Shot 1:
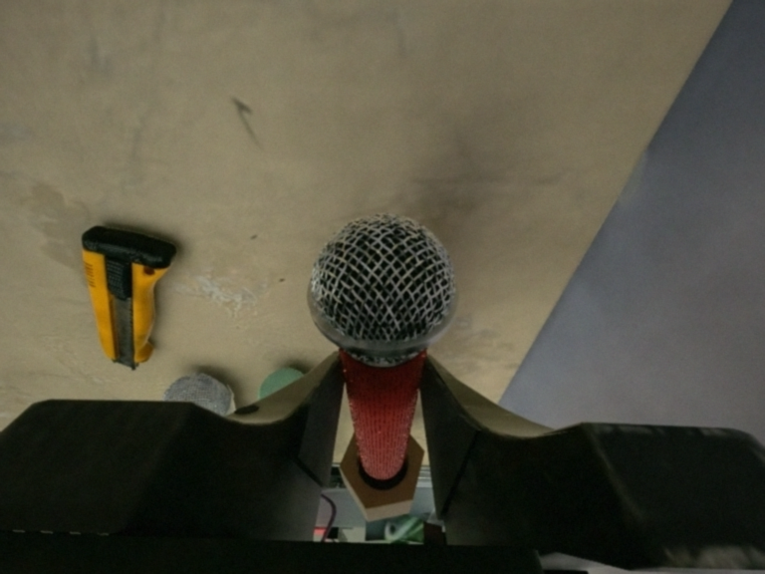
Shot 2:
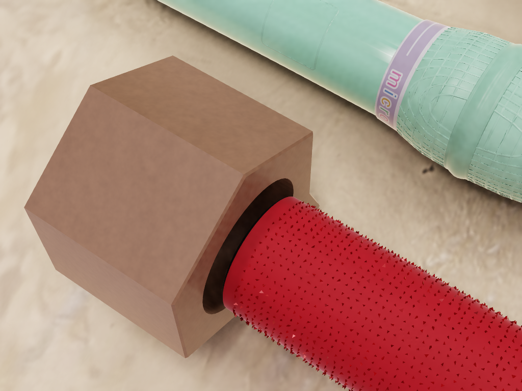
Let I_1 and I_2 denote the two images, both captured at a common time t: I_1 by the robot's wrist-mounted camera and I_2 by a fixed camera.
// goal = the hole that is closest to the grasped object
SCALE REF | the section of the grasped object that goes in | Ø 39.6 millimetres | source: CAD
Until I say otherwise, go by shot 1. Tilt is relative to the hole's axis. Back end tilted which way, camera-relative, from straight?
Toward the camera.
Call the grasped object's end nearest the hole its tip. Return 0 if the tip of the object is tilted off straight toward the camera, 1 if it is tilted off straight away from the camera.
1
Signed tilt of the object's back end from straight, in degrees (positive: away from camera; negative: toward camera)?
-3°
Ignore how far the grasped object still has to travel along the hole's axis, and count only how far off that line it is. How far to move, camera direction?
3.0 mm toward the camera.
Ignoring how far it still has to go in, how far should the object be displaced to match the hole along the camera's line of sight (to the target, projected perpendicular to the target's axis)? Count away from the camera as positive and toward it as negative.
-3.0 mm
